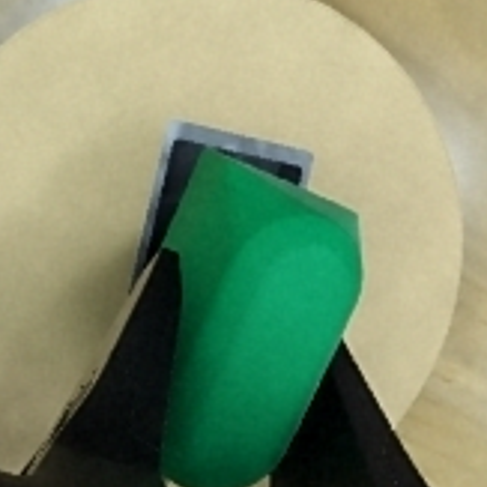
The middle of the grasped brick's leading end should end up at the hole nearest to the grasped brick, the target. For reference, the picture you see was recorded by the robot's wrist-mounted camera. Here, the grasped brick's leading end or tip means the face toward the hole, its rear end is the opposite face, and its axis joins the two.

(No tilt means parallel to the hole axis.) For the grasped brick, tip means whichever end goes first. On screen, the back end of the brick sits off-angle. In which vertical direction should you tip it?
Up

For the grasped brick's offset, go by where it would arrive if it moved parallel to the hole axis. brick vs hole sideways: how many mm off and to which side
2.2 mm, left

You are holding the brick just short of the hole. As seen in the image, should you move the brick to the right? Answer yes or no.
Yes

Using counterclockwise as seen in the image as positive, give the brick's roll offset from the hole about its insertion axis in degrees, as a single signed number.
-10
